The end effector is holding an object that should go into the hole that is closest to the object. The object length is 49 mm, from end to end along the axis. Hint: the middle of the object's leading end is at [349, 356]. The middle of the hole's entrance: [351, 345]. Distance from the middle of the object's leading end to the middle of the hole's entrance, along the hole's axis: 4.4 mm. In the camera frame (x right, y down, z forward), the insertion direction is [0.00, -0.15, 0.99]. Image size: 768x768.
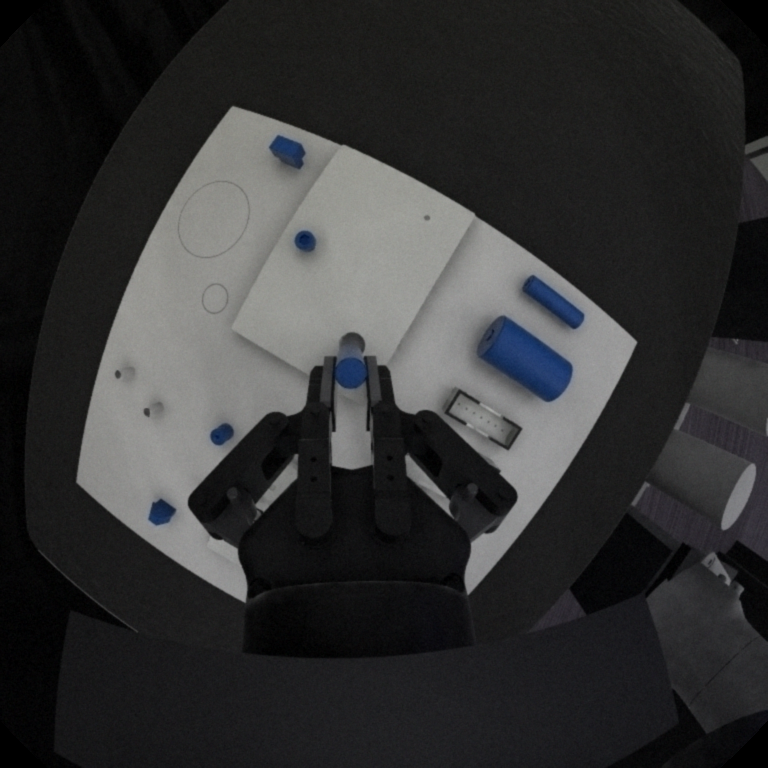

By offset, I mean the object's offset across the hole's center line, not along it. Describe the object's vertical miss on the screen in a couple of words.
Too far down

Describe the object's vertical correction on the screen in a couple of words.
Move it up

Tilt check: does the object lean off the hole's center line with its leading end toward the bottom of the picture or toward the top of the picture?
Up

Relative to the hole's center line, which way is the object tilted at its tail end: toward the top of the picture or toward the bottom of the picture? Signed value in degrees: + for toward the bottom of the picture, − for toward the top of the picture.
+5.6

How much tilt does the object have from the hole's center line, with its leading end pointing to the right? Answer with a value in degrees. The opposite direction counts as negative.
-5.9

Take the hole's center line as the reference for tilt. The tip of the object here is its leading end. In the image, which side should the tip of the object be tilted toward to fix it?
Right
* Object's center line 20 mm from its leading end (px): [350, 362]
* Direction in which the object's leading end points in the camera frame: [-0.11, -0.25, 0.96]
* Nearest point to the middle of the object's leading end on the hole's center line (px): [351, 345]
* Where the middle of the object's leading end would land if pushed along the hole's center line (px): [350, 355]
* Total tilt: 8.1 degrees
